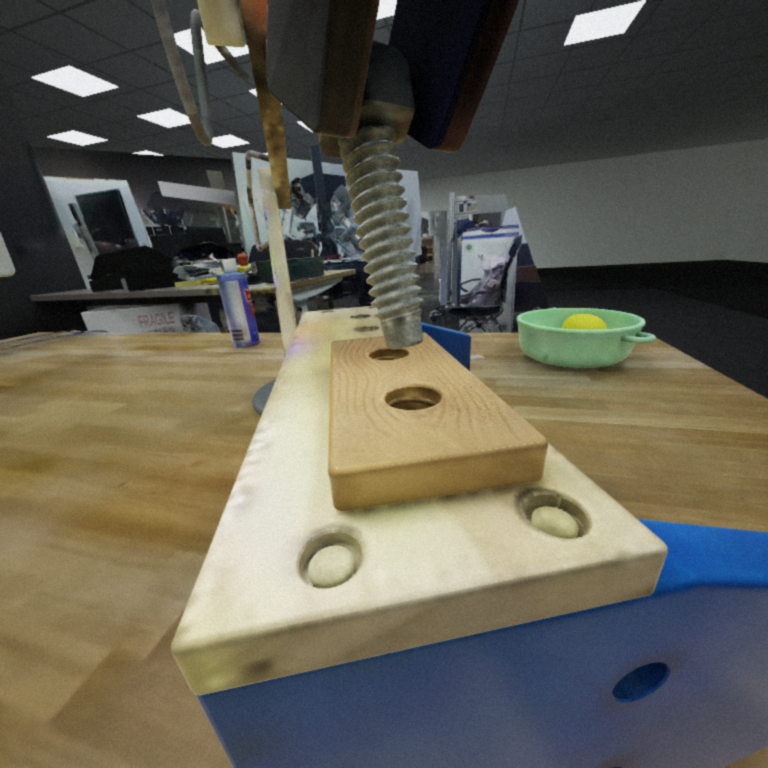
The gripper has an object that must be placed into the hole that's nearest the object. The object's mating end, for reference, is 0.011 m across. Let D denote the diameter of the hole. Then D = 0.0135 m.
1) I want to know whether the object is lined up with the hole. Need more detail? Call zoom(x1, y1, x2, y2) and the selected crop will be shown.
zoom(280, 170, 600, 490)
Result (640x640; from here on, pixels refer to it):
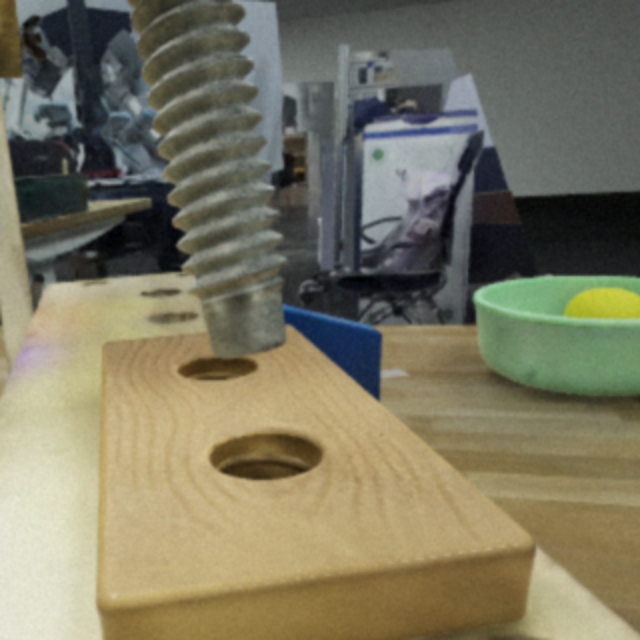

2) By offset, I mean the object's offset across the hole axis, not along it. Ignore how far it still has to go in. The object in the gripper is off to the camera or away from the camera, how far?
To the camera, 1.3 mm.

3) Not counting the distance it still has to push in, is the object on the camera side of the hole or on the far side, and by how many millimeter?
On the camera side, 1.3 mm.

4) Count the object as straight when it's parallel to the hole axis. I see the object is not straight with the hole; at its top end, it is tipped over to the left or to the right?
It is tipped to the left.

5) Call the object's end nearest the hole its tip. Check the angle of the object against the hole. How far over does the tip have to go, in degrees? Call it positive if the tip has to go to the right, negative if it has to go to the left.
-8°

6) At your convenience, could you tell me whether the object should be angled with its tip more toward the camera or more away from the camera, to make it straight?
Away

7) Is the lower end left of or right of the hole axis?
Left
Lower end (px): x=250, y=351
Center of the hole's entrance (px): x=265, y=453
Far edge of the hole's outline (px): x=264, y=431
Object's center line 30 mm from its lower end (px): x=196, y=61
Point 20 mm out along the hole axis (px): x=259, y=287
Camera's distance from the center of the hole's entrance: 8.0 cm
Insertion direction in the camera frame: [0.06, 0.92, 0.38]
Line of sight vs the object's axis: 82°
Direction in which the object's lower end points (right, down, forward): [0.20, 0.95, 0.23]
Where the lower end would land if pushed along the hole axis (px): x=254, y=458
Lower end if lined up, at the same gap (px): x=261, y=348
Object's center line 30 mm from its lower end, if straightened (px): x=238, y=43
